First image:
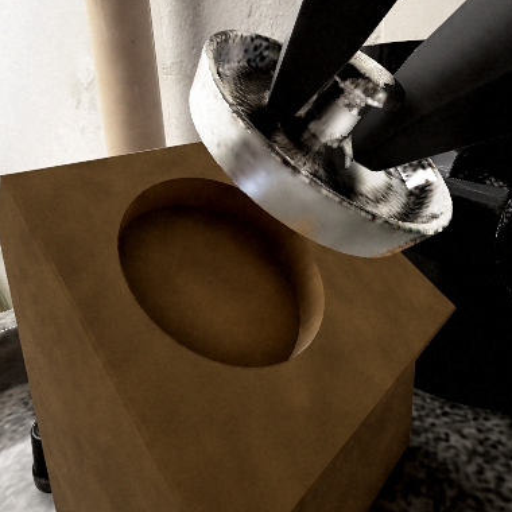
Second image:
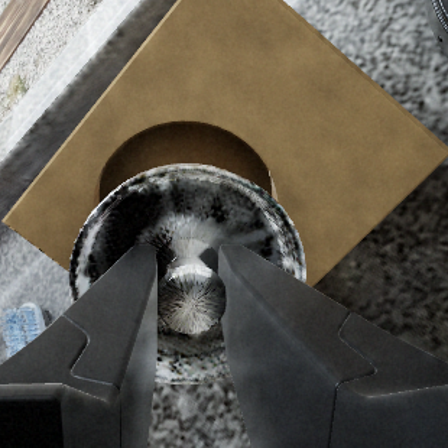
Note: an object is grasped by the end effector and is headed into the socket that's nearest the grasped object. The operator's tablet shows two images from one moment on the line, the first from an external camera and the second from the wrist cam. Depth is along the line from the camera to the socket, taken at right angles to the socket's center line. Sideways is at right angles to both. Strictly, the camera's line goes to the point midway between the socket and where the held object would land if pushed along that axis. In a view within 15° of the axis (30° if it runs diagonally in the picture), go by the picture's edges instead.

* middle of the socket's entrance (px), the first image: [227, 256]
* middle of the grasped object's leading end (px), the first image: [303, 152]
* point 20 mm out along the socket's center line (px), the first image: [273, 191]
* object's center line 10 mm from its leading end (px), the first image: [342, 104]
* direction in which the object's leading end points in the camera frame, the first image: [-0.47, 0.66, 0.58]
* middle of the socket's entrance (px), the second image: [184, 211]
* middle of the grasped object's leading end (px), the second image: [184, 264]
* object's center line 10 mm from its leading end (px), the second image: [188, 286]
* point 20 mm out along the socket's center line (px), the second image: [183, 243]
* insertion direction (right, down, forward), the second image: [0.06, -0.28, 0.96]
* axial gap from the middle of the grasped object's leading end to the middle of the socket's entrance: 30.0 mm
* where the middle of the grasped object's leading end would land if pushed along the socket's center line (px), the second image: [185, 212]
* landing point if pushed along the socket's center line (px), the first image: [229, 257]
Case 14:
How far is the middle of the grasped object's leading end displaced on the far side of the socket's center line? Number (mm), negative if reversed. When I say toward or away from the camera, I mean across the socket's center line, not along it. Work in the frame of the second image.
0.2
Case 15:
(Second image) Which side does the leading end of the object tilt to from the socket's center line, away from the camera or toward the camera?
away
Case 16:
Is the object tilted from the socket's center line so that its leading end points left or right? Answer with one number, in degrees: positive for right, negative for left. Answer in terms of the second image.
-5
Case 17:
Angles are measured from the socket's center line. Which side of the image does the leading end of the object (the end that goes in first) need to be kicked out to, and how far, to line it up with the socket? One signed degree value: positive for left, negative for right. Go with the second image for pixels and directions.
-5°
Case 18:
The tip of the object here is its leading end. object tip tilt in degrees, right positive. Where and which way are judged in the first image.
-4
